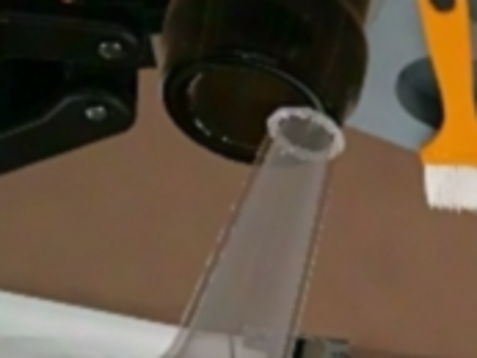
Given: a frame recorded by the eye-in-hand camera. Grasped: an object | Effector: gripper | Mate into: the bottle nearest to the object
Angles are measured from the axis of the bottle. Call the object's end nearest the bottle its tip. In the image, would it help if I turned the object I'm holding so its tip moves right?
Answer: No

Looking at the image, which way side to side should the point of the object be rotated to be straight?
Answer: Left

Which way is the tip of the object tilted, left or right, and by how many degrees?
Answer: Right, 4 degrees

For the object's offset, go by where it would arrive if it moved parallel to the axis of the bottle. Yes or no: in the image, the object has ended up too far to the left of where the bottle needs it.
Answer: No
